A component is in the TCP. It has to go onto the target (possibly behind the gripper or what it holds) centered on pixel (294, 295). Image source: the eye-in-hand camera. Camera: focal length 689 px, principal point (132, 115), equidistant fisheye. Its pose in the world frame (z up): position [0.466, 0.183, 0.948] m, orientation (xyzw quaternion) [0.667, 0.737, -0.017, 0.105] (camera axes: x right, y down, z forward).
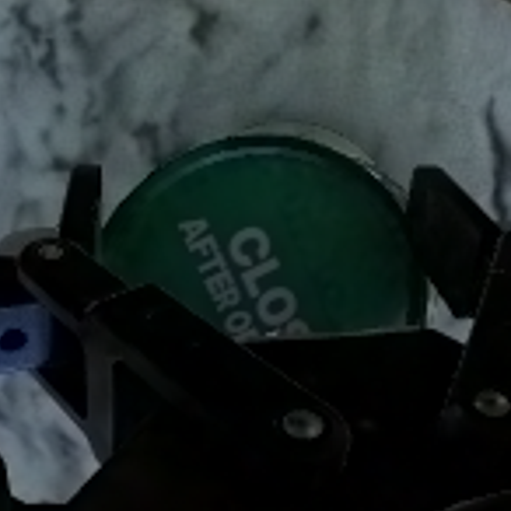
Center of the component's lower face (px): (256, 310)
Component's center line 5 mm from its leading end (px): (260, 314)
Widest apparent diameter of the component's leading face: 345 px
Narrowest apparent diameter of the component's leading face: 323 px
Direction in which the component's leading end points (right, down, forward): [-0.01, 0.06, 1.00]
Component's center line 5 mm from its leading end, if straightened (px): (256, 318)
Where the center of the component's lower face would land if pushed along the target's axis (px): (257, 279)

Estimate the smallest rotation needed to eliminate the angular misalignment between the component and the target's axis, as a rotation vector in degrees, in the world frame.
[10, 11, 0]

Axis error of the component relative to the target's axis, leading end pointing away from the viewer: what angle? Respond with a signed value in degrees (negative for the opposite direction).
+9

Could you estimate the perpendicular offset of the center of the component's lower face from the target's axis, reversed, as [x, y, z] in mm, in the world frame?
[3.7, 11.2, 0.0]

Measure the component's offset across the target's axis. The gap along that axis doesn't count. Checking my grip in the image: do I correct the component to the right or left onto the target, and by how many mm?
Right, 10.3 mm

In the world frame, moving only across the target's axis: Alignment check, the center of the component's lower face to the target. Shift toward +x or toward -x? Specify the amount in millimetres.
+x, 3.7 mm

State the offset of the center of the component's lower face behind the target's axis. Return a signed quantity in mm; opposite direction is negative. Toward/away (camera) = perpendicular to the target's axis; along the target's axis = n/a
-5.8

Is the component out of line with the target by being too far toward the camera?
Yes

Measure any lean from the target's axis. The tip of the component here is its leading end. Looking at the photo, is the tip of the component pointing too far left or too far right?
It's pointing too far left.

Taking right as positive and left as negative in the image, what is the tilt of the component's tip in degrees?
-12°

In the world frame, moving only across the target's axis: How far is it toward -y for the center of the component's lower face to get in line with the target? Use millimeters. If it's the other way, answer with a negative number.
-11.2
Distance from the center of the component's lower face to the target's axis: 11.8 mm
